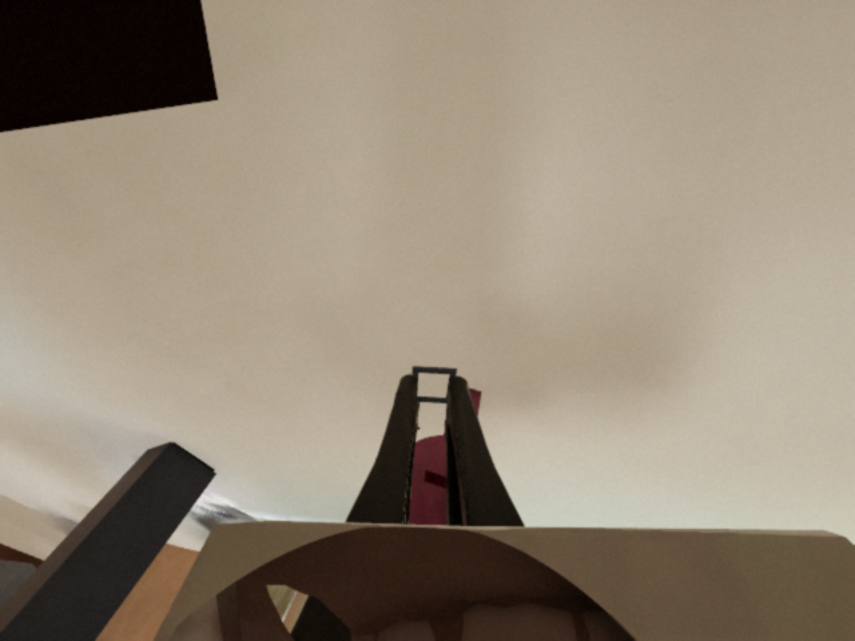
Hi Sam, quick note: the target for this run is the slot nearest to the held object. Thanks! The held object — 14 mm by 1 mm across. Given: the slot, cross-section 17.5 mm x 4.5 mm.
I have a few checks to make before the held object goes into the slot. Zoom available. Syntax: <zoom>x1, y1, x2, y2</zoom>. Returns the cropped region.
<zoom>330, 330, 520, 520</zoom>
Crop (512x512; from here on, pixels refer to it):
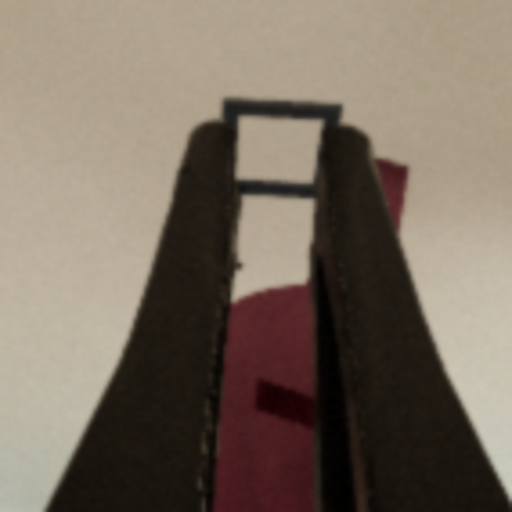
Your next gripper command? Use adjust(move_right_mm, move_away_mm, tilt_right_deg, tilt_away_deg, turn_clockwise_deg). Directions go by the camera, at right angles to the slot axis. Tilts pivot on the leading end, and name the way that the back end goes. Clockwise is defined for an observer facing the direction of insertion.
adjust(9.1, -10.3, 0, 6, 17)
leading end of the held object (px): (273, 193)
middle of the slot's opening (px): (311, 412)
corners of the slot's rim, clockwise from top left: (258, 378), (374, 417), (366, 447), (248, 406)
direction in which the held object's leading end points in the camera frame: [-0.05, 0.70, 0.71]
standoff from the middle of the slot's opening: 35.0 mm
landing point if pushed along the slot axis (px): (259, 337)
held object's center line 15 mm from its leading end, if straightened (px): (281, 115)
